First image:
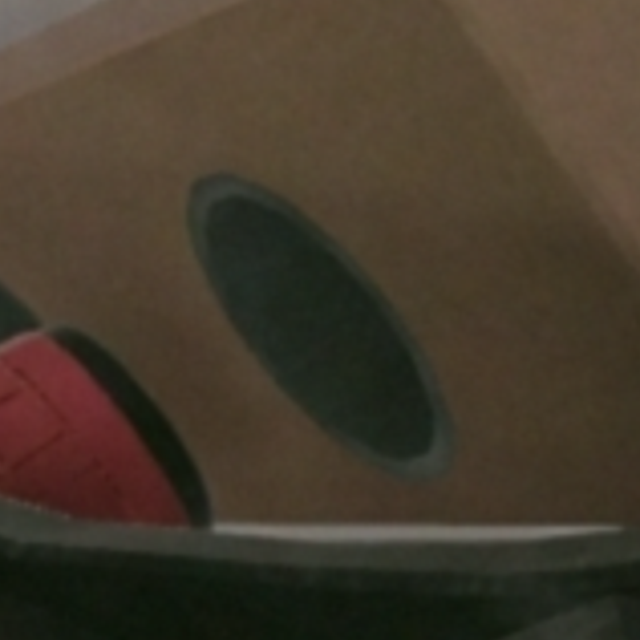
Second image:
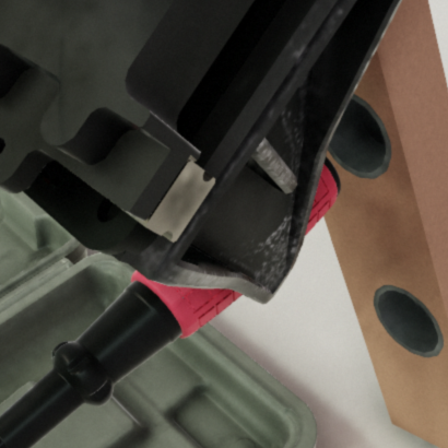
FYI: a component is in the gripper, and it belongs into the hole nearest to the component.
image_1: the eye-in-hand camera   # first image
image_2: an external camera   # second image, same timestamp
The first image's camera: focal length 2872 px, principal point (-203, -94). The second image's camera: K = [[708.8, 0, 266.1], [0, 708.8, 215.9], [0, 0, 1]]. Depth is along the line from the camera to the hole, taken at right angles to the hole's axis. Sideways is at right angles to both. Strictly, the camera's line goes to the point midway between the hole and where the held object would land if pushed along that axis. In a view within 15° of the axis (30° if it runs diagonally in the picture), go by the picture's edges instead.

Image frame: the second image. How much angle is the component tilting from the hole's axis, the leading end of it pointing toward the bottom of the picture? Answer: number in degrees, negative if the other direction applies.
-6
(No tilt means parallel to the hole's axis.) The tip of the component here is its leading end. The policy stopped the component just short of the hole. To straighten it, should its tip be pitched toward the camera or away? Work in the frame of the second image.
Its tip should be pitched away from the camera.
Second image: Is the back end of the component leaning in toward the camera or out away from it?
away
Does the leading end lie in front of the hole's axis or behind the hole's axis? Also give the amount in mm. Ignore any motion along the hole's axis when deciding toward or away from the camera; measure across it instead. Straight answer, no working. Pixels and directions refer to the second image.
behind, 3.1 mm
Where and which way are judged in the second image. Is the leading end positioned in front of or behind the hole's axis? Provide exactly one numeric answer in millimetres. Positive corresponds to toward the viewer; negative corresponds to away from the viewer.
-3.1
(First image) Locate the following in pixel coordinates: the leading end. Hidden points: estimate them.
(151, 413)
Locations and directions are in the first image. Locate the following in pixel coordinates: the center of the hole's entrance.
(315, 328)
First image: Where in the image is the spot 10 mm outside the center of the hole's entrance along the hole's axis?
(210, 414)
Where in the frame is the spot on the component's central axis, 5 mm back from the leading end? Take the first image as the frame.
(94, 456)
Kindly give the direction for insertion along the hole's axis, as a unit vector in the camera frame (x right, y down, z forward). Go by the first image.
[0.78, -0.54, 0.32]
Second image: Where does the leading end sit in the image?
(318, 167)
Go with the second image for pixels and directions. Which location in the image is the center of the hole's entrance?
(352, 135)
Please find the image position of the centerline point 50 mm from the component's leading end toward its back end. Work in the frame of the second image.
(176, 291)
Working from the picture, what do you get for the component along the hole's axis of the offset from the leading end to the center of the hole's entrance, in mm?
12.3 mm
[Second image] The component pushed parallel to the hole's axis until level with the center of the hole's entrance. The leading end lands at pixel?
(350, 145)
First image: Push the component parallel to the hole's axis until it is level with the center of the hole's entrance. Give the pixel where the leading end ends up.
(281, 309)
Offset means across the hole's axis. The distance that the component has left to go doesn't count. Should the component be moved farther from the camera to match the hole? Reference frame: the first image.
No
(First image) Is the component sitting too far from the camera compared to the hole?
Yes
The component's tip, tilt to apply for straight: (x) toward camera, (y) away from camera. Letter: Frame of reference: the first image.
y
